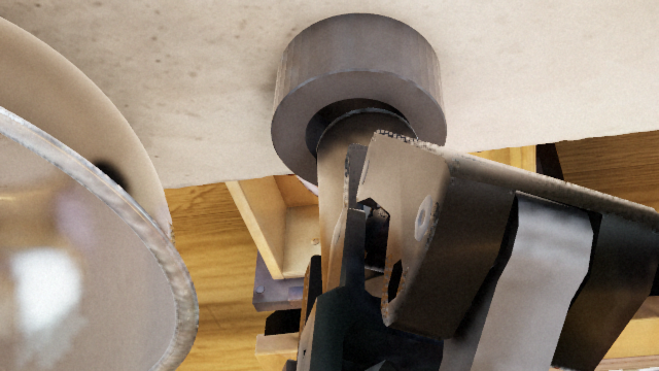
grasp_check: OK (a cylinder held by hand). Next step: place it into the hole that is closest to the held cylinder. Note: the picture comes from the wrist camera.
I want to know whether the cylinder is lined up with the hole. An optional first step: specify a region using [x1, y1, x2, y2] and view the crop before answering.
[260, 0, 500, 240]
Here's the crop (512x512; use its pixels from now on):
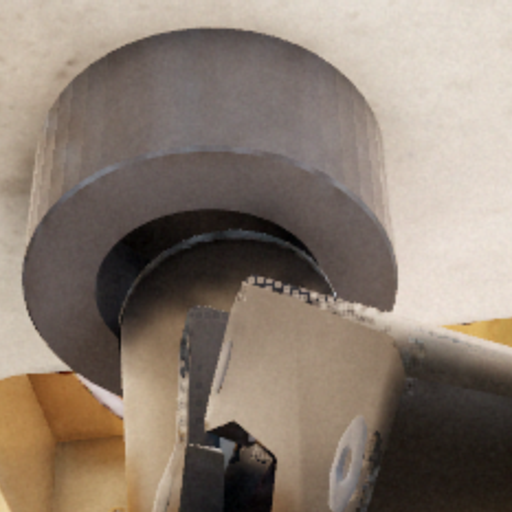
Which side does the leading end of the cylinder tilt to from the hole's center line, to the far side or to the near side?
Far side
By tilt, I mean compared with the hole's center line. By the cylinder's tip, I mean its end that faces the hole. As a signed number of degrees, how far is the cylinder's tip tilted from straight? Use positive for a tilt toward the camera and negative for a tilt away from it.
-17.7°
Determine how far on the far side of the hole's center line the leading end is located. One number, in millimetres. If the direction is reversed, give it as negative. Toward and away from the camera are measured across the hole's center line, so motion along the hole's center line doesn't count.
+0.4
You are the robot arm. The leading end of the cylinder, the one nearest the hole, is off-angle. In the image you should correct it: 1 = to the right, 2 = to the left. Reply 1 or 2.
1
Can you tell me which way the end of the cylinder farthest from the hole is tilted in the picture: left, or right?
Right
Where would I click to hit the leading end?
(228, 329)
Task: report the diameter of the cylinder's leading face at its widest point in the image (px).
222
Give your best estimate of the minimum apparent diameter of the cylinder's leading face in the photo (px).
190
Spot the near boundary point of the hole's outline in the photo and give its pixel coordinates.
(208, 208)
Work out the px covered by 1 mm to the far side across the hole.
4.7
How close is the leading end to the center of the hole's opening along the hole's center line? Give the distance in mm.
7.1 mm
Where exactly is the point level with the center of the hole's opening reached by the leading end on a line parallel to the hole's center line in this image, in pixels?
(228, 295)
